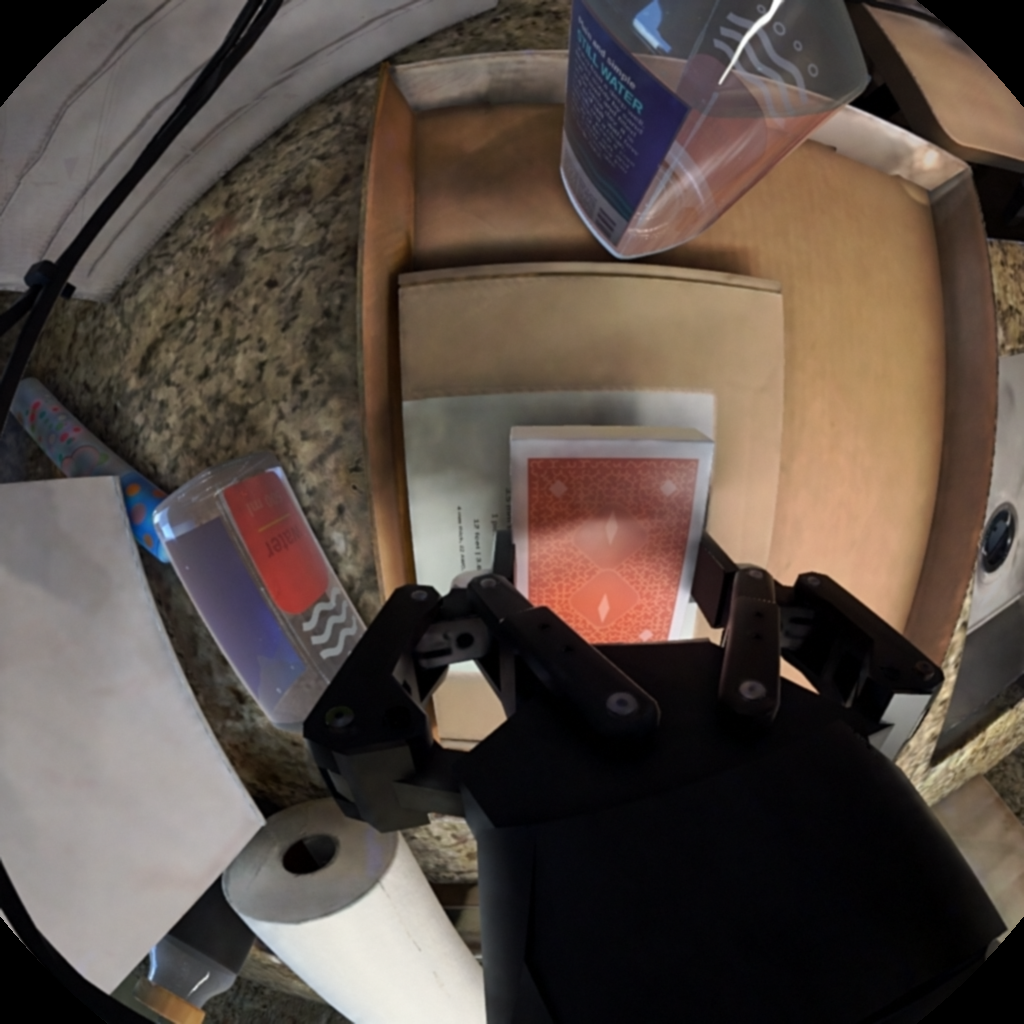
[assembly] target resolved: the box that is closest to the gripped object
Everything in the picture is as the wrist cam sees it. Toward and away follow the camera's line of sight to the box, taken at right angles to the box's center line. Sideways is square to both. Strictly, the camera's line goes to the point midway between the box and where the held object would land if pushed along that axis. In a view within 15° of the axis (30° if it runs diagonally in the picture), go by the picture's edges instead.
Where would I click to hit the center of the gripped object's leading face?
[599, 544]
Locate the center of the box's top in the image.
[602, 547]
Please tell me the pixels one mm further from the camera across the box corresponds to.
2.2
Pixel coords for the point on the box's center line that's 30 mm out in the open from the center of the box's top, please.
[612, 576]
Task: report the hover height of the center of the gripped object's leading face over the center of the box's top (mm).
15.4 mm
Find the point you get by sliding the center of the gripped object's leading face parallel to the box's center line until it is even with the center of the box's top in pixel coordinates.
[595, 532]
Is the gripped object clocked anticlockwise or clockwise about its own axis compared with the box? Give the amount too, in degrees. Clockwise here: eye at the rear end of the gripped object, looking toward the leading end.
Clockwise, 1°
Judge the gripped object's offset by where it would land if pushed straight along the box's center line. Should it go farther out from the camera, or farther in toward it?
Farther out from the camera, 7.6 mm.
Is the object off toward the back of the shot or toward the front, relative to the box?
Toward the front
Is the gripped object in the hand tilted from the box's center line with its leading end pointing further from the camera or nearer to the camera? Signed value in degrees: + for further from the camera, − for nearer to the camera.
-9
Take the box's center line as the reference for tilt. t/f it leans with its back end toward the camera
false
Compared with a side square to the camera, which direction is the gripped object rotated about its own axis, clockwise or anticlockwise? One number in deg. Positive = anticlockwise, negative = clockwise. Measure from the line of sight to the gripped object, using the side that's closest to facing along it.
-20
